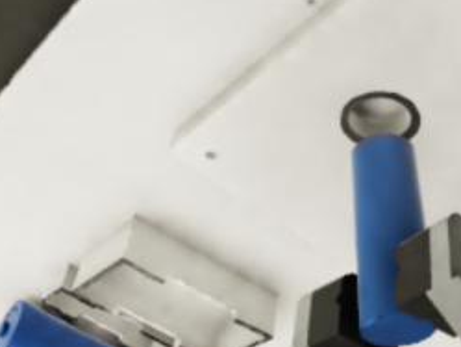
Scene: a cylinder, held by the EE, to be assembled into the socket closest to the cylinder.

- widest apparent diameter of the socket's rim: 63 px
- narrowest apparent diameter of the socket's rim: 45 px
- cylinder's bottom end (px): (382, 153)
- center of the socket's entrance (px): (379, 121)
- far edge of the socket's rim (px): (380, 143)
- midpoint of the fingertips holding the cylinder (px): (396, 264)
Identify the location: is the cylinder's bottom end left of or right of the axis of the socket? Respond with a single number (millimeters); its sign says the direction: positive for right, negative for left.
0.6
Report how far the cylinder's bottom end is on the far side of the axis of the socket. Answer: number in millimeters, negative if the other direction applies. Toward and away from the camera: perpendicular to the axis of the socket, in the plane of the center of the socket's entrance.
-5.8
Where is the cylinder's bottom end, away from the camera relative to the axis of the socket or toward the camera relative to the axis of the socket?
toward
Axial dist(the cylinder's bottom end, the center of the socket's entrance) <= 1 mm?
no
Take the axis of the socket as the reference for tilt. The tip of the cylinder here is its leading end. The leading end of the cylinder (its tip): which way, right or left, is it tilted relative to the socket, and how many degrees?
Left, 3.8°
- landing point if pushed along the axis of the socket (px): (381, 105)
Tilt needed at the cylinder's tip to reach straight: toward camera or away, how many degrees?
Away, 3.3°
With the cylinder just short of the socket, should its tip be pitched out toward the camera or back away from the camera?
Back away from the camera
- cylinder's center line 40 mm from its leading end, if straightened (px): (385, 287)
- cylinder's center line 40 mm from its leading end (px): (397, 292)
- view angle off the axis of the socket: 43.6 deg
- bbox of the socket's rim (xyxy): [348, 98, 411, 142]
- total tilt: 5.0 deg
